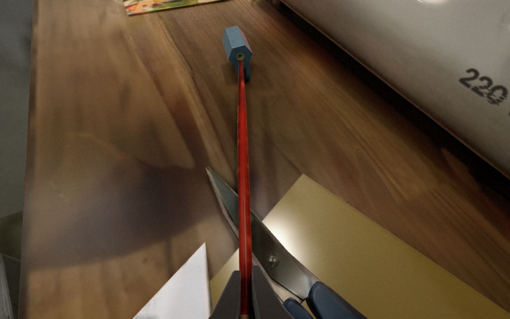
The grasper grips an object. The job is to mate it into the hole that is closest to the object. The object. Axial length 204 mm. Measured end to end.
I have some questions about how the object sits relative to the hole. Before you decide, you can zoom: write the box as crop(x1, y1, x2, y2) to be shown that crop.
crop(180, 10, 280, 110)
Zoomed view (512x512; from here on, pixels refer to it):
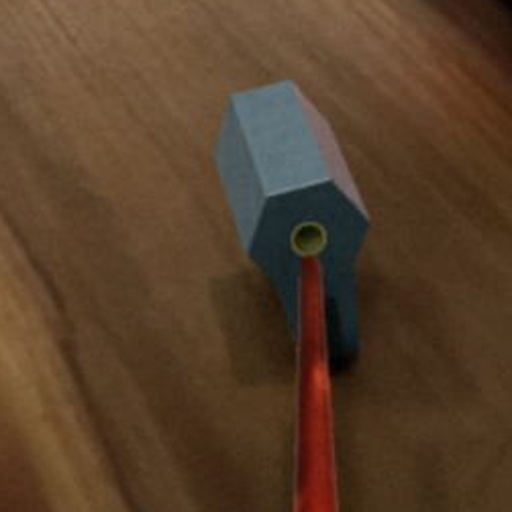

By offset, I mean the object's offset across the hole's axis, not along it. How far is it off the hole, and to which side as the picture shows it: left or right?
1.1 mm to the left

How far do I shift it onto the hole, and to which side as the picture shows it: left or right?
1.1 mm to the right

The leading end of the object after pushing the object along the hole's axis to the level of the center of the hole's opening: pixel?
(296, 226)

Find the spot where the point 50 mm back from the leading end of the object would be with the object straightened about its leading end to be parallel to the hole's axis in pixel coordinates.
(385, 466)

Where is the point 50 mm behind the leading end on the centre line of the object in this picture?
(311, 473)

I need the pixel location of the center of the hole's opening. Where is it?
(308, 239)

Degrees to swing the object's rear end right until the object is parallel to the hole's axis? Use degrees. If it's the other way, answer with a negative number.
11

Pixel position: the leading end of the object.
(310, 261)

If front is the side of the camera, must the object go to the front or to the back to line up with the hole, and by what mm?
To the back, 3.1 mm.

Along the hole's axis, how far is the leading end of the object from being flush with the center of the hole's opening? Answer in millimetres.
10.4 mm

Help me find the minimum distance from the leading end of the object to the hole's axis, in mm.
3.3 mm
